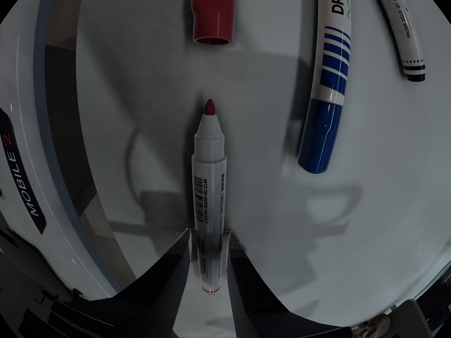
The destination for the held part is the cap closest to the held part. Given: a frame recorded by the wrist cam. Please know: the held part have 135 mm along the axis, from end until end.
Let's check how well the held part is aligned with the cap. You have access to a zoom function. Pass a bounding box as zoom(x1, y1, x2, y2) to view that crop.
zoom(90, 0, 280, 190)
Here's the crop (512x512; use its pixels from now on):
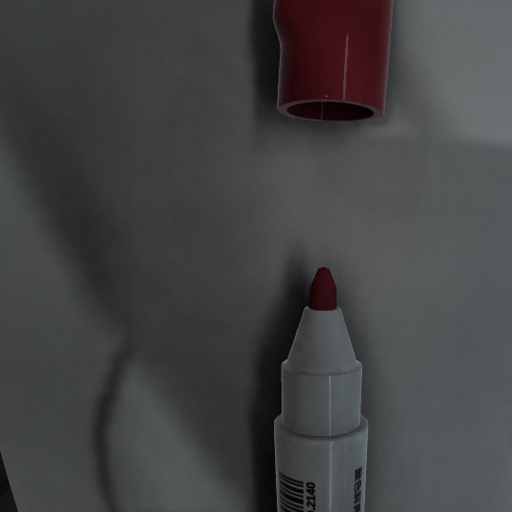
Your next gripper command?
It's lined up and straight, so push it straight in.
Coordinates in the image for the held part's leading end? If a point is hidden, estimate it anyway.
[323, 266]
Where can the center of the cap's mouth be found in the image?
[330, 111]
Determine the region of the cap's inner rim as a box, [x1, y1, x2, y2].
[286, 101, 373, 120]
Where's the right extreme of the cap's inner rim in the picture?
[374, 114]
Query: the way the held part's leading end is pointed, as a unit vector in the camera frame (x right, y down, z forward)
[0.04, -0.90, -0.44]
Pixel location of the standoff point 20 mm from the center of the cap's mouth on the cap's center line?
[322, 245]
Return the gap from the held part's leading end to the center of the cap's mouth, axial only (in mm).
23 mm
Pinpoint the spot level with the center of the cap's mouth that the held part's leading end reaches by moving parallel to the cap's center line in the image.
[332, 109]
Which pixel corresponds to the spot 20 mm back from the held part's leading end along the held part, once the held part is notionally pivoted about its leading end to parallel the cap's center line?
[318, 398]
